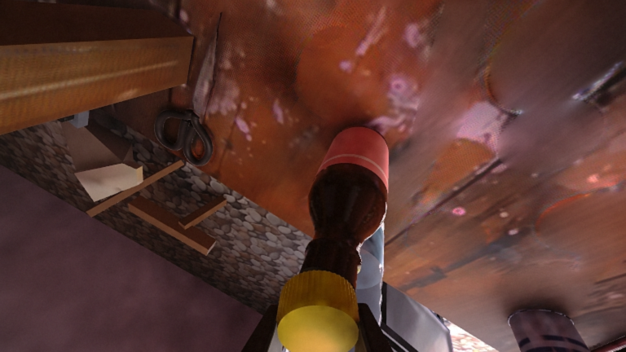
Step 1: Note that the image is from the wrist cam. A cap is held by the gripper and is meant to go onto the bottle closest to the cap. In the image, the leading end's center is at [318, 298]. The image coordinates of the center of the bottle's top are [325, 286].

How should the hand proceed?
Tilt the cap's tail end 13 degrees to the left and 14 degrees further from the camera, pivoting on its leading end. Shift the cap 0.18 cm to the right and 0.16 cm nearer to the camera. Then push it straight on.
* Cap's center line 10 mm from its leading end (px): [317, 323]
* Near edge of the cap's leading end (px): [323, 270]
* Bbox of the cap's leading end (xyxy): [280, 269, 356, 324]
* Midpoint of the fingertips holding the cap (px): [318, 313]
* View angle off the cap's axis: 51 degrees
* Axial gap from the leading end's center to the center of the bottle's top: 0.53 cm
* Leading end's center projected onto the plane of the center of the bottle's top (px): [321, 286]
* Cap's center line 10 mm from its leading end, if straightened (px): [311, 324]
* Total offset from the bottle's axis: 0.24 cm
